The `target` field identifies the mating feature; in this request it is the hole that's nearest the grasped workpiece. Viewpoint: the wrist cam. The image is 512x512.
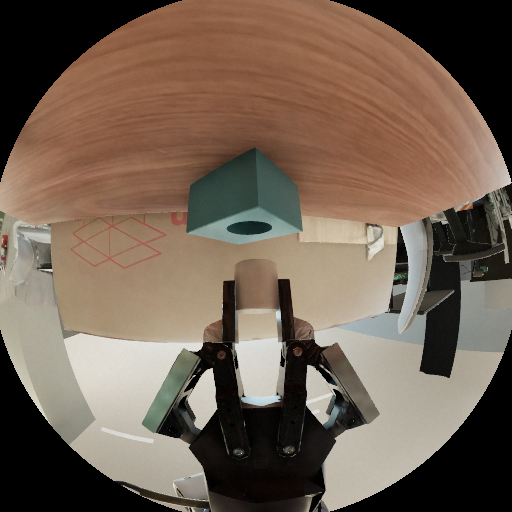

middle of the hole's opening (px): (249, 228)
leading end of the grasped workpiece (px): (255, 266)
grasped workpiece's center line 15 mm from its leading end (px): (256, 288)
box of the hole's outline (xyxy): [226, 221, 272, 234]
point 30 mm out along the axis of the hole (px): (251, 274)
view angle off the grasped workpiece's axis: 70°
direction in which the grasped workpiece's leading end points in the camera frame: [-0.03, -0.92, 0.40]
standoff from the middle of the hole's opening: 2.5 cm
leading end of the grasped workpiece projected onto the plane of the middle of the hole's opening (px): (254, 230)
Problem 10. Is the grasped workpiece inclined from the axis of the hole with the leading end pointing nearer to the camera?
no
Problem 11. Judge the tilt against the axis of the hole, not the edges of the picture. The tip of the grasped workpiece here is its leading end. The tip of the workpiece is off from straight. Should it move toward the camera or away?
toward
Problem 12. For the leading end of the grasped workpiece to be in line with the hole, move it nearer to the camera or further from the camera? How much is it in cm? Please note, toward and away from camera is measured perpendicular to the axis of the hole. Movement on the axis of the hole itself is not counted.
Can't tell exactly from this view: somewhere between 0.6 cm nearer and 0.4 cm further. I'd look again from closer, or from another side.
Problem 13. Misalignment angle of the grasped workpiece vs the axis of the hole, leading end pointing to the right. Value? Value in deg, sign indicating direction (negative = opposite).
0
